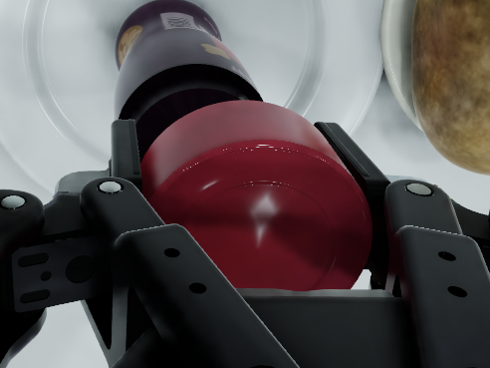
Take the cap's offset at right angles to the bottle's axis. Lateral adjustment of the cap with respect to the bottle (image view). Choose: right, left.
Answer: Left
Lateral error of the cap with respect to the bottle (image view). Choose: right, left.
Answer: Right
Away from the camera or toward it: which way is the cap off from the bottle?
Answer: toward
